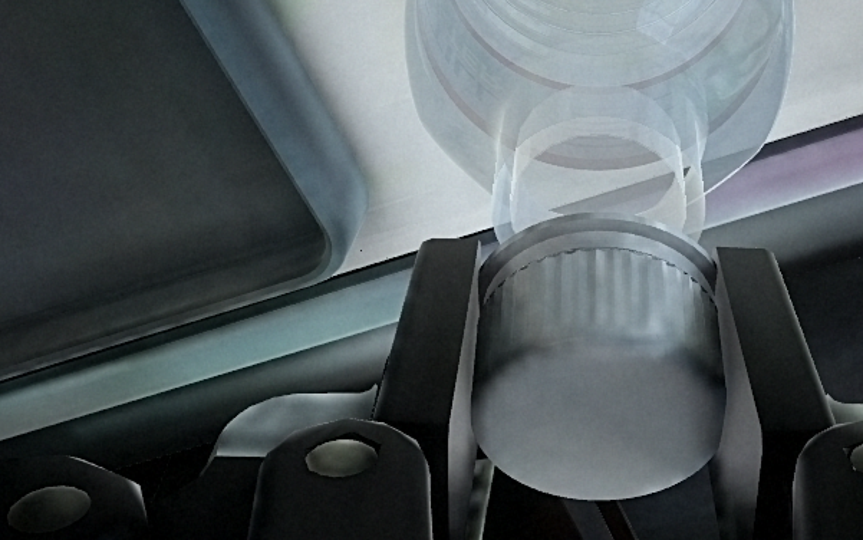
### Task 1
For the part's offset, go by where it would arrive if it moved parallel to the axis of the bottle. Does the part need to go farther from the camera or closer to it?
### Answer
Farther from the camera, by 4.7 mm.
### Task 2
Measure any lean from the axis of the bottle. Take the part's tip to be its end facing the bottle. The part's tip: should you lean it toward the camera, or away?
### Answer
away
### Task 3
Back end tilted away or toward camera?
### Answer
away
